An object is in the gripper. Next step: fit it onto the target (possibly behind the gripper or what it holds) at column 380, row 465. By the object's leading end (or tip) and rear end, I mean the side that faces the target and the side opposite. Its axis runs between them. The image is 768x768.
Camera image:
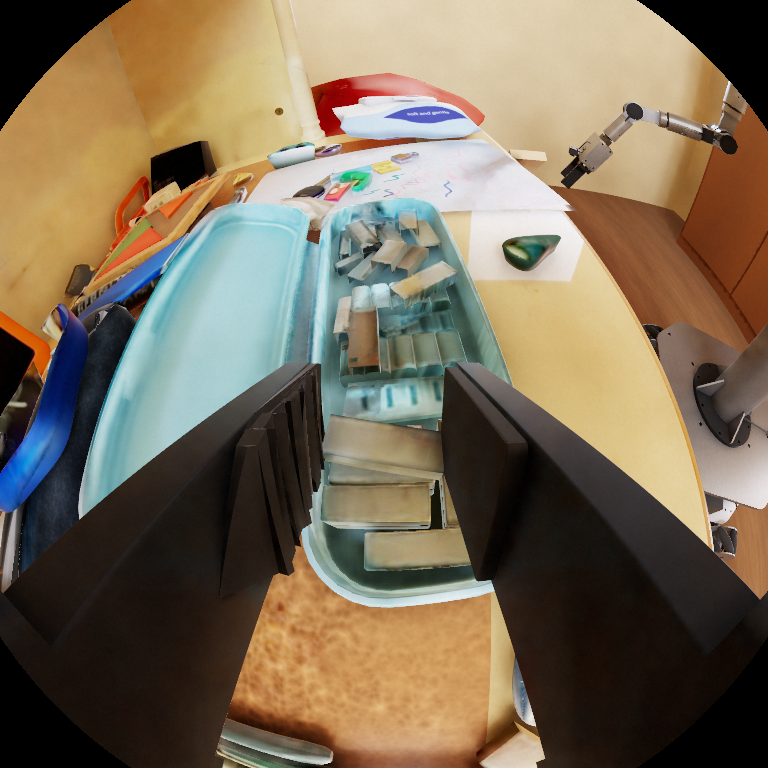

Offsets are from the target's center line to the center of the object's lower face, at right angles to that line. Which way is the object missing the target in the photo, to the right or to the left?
It's missing it to the right.
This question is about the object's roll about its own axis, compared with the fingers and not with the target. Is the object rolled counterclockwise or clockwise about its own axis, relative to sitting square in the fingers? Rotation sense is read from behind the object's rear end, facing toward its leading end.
Clockwise
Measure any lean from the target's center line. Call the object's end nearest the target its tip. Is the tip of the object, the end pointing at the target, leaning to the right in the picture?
No
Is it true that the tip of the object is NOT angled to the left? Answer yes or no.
no
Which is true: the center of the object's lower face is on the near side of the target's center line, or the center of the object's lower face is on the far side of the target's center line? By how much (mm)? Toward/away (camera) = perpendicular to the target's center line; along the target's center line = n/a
1 mm to the far side
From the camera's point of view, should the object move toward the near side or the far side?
Toward the near side.
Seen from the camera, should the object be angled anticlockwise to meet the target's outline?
Yes
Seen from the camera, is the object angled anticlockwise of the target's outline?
No
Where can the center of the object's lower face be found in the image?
(384, 451)
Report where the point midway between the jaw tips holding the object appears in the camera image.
(382, 415)
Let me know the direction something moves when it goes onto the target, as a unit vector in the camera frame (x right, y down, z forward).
[0.12, 0.53, 0.84]
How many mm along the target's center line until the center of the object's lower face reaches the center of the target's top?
8 mm
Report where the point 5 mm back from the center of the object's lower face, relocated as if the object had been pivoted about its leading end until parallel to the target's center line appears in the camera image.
(382, 445)
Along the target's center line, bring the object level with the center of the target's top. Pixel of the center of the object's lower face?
(387, 460)
